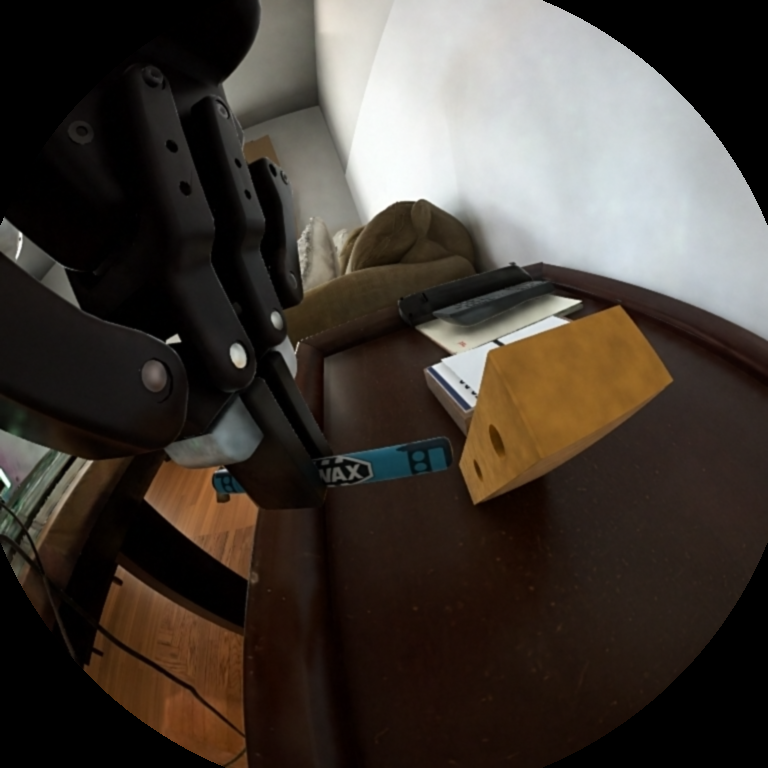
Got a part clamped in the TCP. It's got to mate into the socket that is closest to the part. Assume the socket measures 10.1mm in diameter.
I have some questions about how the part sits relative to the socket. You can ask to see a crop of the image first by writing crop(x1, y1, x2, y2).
crop(320, 330, 550, 560)
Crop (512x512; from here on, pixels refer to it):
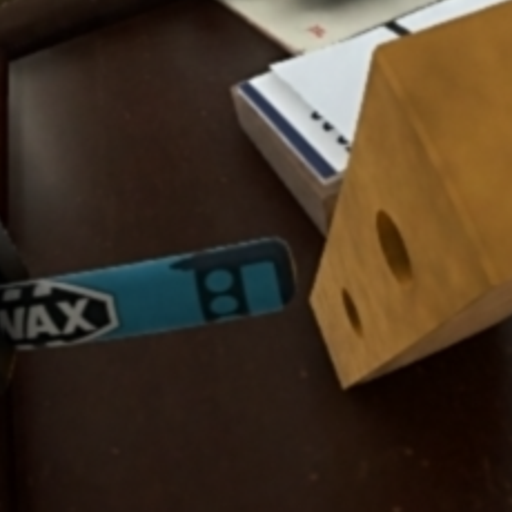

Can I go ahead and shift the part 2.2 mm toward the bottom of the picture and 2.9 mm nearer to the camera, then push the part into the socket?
No. That move goes the wrong way. Tilt the part's rear end 9° toward the bottom of the picture and 6° nearer to the camera, pivoting on its leading end. Shift the part 2.2 mm toward the bottom of the picture and 2.9 mm further from the camera. Then slide it straight in.
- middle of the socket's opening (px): [393, 249]
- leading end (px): [295, 268]
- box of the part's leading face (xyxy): [289, 235, 301, 301]
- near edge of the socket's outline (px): [405, 245]
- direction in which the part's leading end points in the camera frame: [0.96, -0.22, -0.17]
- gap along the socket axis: 12.2 mm
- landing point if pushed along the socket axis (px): [393, 229]
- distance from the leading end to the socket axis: 3.6 mm
